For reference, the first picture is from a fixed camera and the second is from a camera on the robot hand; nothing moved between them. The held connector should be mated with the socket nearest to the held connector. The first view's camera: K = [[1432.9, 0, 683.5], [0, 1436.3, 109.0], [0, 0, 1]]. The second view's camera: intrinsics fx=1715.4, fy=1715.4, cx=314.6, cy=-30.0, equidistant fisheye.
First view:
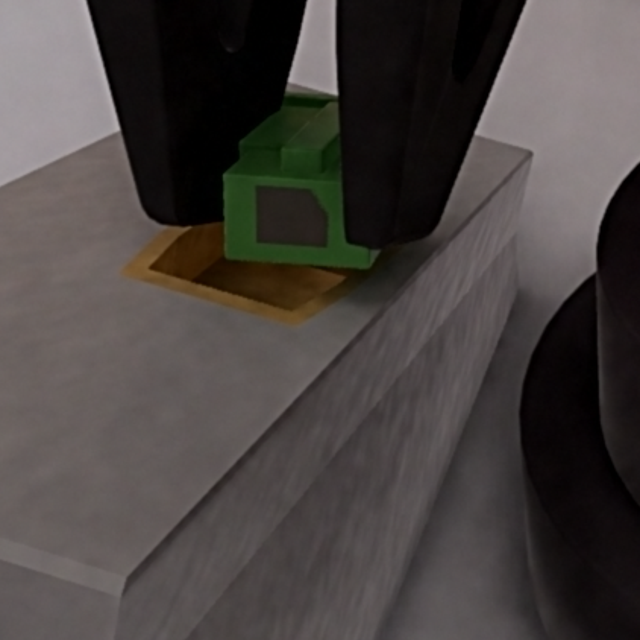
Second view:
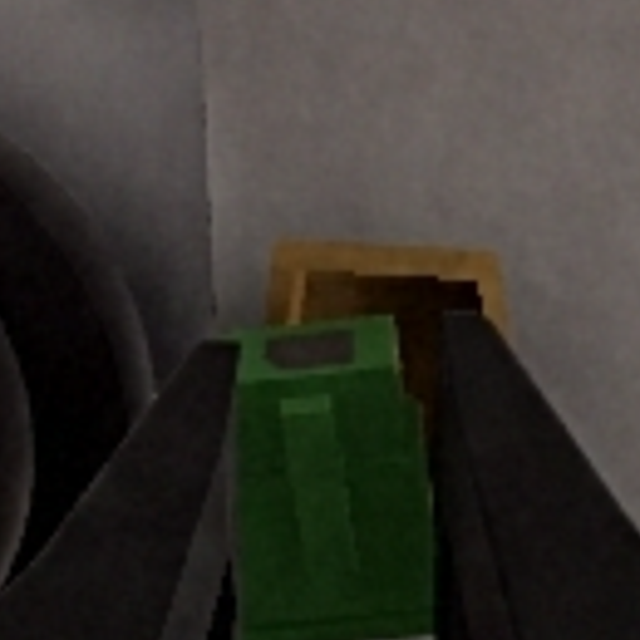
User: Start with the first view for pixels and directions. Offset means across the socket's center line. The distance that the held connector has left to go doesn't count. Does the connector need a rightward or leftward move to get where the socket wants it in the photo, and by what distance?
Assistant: Leftward, 4 mm

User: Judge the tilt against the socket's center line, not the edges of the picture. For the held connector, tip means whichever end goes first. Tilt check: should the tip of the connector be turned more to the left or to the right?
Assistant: left

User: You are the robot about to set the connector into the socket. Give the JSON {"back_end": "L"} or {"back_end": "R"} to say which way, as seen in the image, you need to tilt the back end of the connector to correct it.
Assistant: {"back_end": "R"}

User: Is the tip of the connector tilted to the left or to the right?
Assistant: The tip is tilted to the right.

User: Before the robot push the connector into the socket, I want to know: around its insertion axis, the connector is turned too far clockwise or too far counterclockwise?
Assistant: Too far counterclockwise

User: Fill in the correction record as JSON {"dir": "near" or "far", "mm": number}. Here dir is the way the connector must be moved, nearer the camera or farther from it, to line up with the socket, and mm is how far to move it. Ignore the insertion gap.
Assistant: {"dir": "near", "mm": 1}

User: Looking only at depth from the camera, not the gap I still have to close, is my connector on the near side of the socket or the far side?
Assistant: It's on the far side.

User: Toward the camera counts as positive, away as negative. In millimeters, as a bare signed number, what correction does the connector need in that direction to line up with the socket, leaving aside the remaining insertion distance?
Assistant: 1

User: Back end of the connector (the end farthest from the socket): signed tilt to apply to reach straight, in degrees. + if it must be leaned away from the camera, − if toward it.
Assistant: -2°

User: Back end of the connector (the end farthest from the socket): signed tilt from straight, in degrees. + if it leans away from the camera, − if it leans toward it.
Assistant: 2°

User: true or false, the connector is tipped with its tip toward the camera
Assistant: true

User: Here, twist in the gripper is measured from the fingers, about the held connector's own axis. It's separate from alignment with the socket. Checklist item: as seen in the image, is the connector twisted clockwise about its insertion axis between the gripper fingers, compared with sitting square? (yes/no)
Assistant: No

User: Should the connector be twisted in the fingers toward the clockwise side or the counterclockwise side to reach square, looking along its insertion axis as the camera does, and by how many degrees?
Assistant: the clockwise side, 8 degrees
